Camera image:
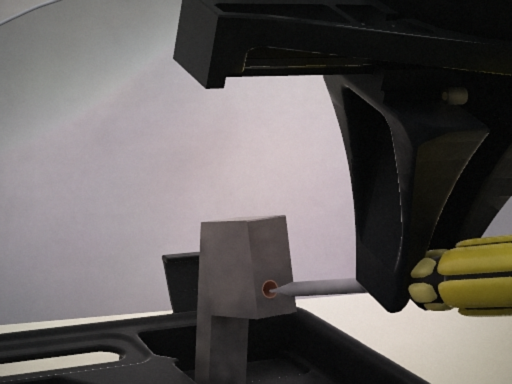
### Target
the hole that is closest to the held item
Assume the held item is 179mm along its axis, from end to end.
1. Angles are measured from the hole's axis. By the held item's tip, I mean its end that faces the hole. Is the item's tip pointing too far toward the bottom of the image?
Yes

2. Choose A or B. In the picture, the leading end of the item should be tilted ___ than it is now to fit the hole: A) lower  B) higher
B

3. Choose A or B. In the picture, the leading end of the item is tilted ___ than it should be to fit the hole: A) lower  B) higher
A

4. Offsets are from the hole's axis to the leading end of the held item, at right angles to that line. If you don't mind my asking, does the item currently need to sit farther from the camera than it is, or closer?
farther

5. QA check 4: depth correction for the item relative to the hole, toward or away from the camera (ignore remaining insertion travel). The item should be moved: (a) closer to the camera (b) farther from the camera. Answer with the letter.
b

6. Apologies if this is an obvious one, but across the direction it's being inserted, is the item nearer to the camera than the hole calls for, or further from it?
nearer
